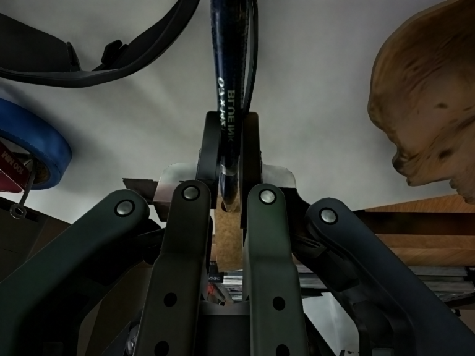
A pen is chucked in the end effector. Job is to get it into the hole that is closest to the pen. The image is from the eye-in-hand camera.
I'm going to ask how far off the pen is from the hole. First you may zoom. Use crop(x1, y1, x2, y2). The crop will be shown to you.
crop(180, 160, 280, 260)
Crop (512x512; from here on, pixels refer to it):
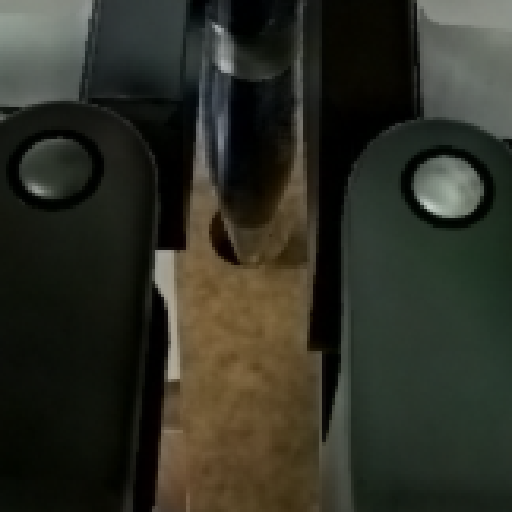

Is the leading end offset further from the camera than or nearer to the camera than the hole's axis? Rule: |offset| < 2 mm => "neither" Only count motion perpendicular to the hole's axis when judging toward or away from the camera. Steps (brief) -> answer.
Leading end at [249, 259], hole at [249, 231]
Gap along the axis ≈ 5.0 mm
Pushed straight in, it lands at [249, 275]
Its miss has a component of 44.0 px nearer to the camera
Scale that way ≈ 6.15 px/mm
Offset = 44.0 / 6.15 = 7.2 mm
=> nearer

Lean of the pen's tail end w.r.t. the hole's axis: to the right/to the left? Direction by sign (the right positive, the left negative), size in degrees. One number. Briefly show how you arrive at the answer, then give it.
Leading end at [249, 259]
50 mm back along its center line: [250, 49]
If it were straight, that would be at [242, 47]
The difference has a component of 8.3 px to the right
At about 9.35 px/mm, that's 8.3 / 9.35 = 0.9 mm
Its tail end leans asin(0.9 / 50) = 1° that way, so its leading end points to the left
=> +1

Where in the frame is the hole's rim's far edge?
[247, 196]

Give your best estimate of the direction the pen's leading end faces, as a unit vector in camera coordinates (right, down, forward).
[-0.03, 0.56, 0.82]
